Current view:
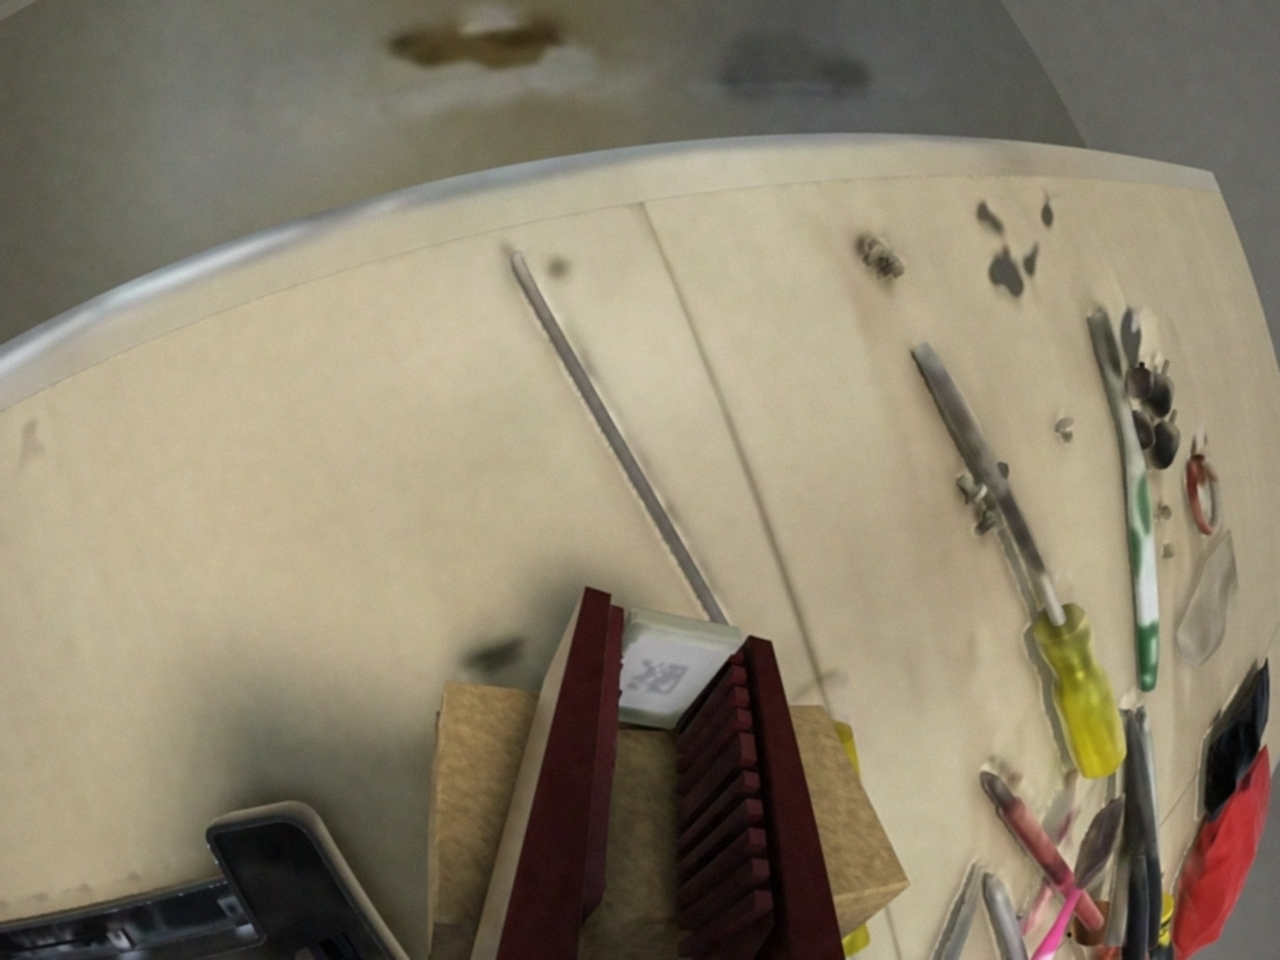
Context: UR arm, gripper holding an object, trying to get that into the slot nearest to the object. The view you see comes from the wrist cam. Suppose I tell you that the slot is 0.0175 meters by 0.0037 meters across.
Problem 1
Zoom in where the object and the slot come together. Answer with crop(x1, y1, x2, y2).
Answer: crop(520, 560, 760, 800)
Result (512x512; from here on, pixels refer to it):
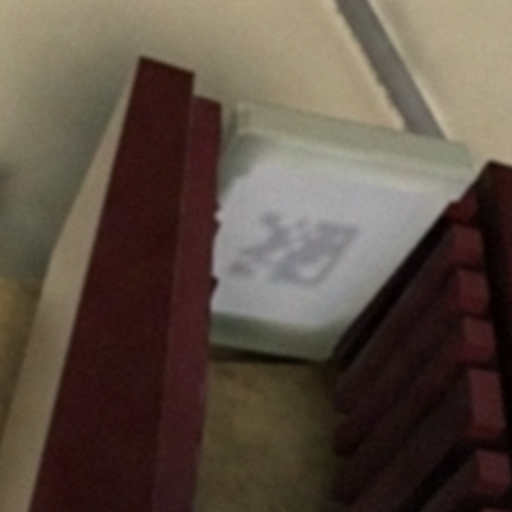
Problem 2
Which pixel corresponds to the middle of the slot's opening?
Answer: (220, 344)
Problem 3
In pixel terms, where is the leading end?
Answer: (226, 333)
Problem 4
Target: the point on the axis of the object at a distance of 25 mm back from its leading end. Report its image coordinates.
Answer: (359, 144)
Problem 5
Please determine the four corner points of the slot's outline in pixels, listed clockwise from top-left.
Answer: (109, 319), (319, 332), (328, 366), (114, 355)
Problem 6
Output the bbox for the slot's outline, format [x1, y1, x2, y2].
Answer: [109, 319, 328, 366]
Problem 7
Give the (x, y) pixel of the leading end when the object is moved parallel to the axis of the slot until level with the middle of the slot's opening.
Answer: (219, 349)
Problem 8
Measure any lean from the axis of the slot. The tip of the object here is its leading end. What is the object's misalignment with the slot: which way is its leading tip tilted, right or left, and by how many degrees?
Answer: Left, 7 degrees
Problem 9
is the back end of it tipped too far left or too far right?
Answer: right
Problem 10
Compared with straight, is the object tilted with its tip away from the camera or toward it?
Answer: It's tilted with its tip away from the camera.
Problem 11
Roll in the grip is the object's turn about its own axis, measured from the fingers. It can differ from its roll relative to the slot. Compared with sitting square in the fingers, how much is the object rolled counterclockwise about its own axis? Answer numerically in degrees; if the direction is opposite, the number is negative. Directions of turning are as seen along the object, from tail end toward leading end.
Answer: 6
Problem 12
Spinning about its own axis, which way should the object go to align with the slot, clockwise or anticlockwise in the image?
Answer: It should go anticlockwise.
